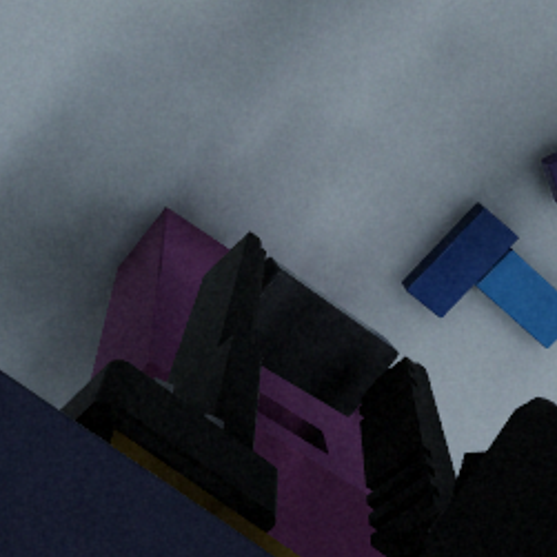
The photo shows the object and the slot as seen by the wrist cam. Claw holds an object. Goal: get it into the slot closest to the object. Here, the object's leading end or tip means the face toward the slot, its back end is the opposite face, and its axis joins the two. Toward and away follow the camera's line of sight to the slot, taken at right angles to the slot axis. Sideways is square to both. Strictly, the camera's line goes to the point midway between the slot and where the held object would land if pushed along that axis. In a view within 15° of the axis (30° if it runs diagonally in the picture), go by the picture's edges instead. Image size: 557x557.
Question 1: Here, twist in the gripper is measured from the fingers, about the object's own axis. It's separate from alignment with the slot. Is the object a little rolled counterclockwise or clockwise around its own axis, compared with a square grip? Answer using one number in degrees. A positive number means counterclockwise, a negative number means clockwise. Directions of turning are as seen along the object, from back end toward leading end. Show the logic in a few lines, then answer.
Across its leading end, its midline runs from (215,333) to (342,410)
Square in the fingers, that would run from (210,319) to (352,425)
So it's rolled about 15° counterclockwise
Answer: 15
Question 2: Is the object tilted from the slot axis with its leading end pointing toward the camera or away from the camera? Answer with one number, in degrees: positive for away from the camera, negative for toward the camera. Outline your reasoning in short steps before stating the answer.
Leading end at (283,374)
10 mm back along its center line: (311,339)
If it were straight, that would be at (310,341)
The difference has a component of 2.4 px away from the camera
At about 1.54 px/mm, that's 2.4 / 1.54 = 1.6 mm
Its back end leans asin(1.6 / 10) = 9° that way, so its leading end points toward the camera
Answer: -9
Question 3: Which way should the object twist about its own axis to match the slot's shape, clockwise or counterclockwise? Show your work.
Across its leading end, its midline runs from (215,333) to (342,410)
Matched to the slot, that would run from (210,321) to (351,423)
So it's rolled about 13° counterclockwise
Answer: Clockwise
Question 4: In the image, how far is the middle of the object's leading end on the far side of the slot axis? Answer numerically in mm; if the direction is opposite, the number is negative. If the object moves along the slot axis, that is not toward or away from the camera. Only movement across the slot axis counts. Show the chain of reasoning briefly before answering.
Leading end at (283,374), slot at (258,401)
Gap along the axis ≈ 16.2 mm
Pushed straight in, it lands at (239,425)
Its miss has a component of 30.7 px toward the camera
Scale that way ≈ 2.03 px/mm
Offset = 30.7 / 2.03 = 15.1 mm
Answer: -15.1
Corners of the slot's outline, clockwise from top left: (187,346), (322,431), (329,455), (186,367)
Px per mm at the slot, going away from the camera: 1.9
